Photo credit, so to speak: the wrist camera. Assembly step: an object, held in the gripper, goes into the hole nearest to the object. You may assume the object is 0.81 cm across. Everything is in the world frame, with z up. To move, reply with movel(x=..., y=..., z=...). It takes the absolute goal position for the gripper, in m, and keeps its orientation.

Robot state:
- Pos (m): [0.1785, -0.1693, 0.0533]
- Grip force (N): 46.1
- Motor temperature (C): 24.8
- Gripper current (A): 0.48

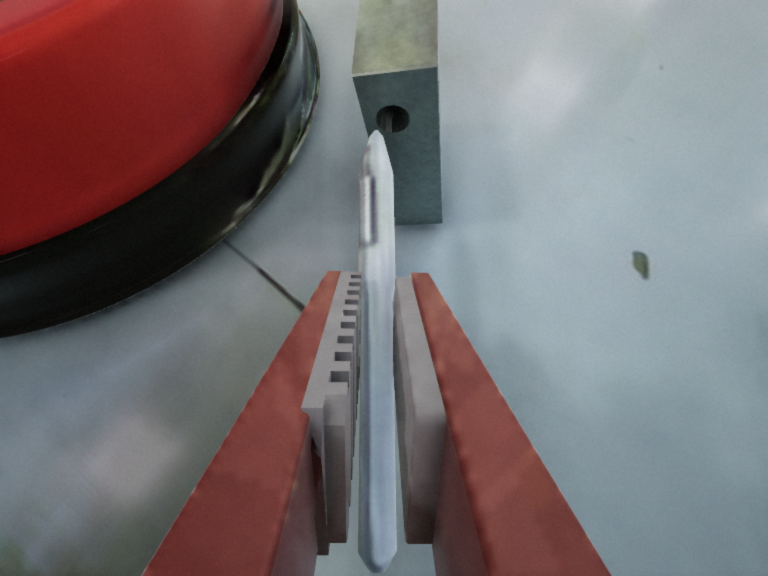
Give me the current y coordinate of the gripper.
-0.1693
